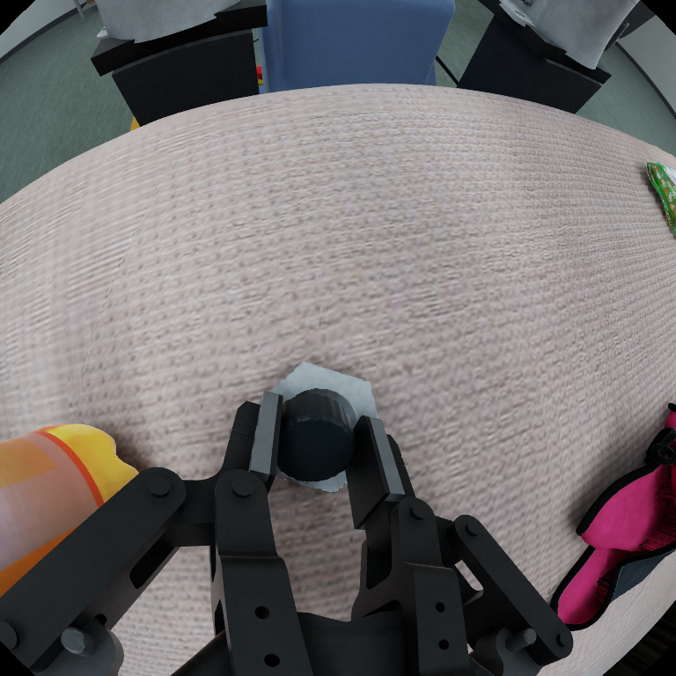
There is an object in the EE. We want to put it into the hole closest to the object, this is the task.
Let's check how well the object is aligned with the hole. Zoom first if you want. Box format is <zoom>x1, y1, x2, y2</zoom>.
<zoom>230, 340, 390, 500</zoom>
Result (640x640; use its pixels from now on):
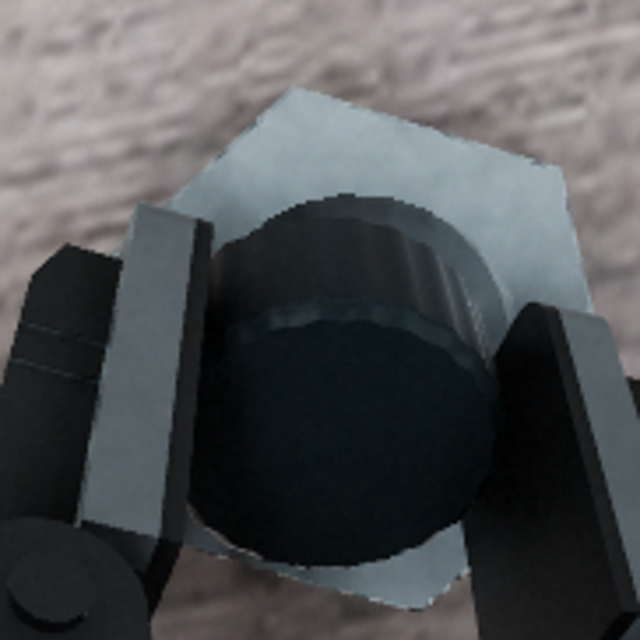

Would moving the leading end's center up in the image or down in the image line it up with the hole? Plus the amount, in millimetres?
1.6 mm down

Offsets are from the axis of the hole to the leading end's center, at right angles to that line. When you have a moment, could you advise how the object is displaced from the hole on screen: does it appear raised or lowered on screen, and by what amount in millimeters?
Raised, 1.6 mm

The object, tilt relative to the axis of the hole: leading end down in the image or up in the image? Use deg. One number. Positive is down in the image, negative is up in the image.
-25

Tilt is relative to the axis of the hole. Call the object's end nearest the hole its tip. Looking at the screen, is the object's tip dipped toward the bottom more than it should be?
No

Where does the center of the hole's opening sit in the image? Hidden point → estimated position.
(357, 359)

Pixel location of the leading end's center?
(322, 357)

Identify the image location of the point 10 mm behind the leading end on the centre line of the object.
(329, 418)

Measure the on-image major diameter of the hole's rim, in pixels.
334

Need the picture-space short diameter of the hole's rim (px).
323

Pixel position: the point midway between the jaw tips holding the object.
(344, 381)

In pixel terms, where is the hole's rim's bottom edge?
(358, 519)

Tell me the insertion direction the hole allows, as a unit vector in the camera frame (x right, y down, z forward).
[-0.09, 0.13, 0.99]

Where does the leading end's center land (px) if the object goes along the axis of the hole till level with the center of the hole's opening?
(321, 345)

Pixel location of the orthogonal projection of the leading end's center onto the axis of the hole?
(360, 373)
